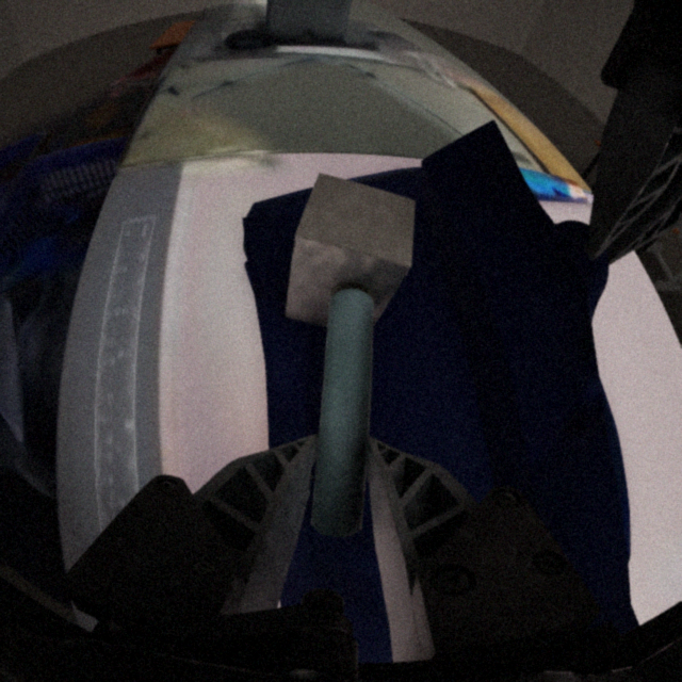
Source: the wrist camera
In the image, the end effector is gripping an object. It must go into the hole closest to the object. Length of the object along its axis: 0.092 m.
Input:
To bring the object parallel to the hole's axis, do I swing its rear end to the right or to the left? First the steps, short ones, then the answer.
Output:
Leading end at (352, 295)
50 mm back along its center line: (344, 418)
If it were straight, that would be at (328, 413)
The difference has a component of 16.5 px to the right
At about 2.83 px/mm, that's 16.5 / 2.83 = 5.8 mm
Its rear end leans asin(5.8 / 50) = 7° that way, so its leading end points to the left
=> Left
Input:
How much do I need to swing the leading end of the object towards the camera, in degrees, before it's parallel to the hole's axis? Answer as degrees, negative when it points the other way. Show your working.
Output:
If it were straight, the object would be seen about 56° from end-on
It's seen about 62° from end-on
Its rear end leans 62 - 56 = 6° further from the camera, so its leading end points nearer to the camera
=> -6
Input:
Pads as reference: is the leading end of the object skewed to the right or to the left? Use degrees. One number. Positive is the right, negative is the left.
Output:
1
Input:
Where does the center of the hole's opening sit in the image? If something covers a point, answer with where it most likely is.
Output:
(352, 295)
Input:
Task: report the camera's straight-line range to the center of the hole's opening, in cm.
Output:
14.1 cm
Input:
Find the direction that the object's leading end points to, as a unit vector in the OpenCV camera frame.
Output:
[0.07, -0.94, 0.34]
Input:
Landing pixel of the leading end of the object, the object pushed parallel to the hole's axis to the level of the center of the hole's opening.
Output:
(352, 292)
